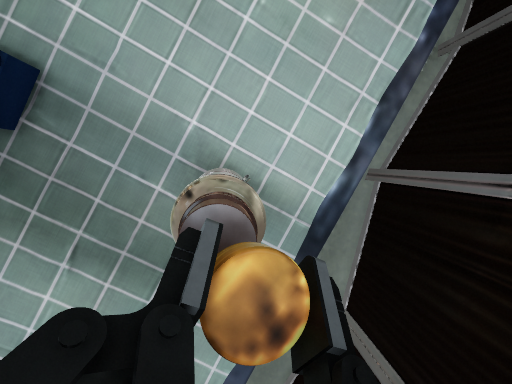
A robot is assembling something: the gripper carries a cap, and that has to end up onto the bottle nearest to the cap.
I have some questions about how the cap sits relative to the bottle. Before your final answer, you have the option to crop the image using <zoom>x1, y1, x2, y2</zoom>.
<zoom>140, 144, 380, 384</zoom>
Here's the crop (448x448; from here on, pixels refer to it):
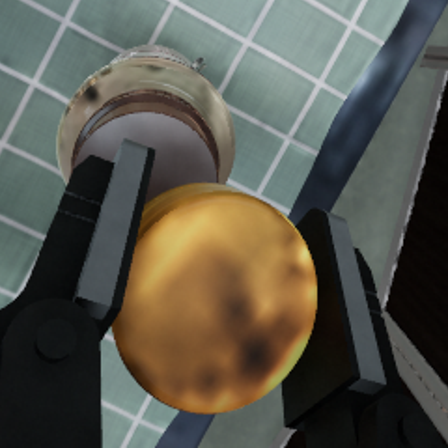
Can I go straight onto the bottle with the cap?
No. Tilt the cap's tail end 9.7° to the left and 11.4° further from the camera, pivoting on its leading end. Move the cap 11.1 mm to the left and 17.0 mm nearer to the camera. Then push it straight on.
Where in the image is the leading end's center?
(200,277)
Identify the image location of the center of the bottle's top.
(145,184)
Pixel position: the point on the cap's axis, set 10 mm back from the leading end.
(213,291)
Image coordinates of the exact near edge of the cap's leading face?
(192,183)
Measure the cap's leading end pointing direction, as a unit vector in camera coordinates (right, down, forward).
[-0.27, 0.09, 0.96]
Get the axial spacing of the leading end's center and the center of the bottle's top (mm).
13.5
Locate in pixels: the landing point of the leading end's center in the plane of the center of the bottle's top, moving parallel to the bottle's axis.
(196,249)
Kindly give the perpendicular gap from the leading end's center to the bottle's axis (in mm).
20.3
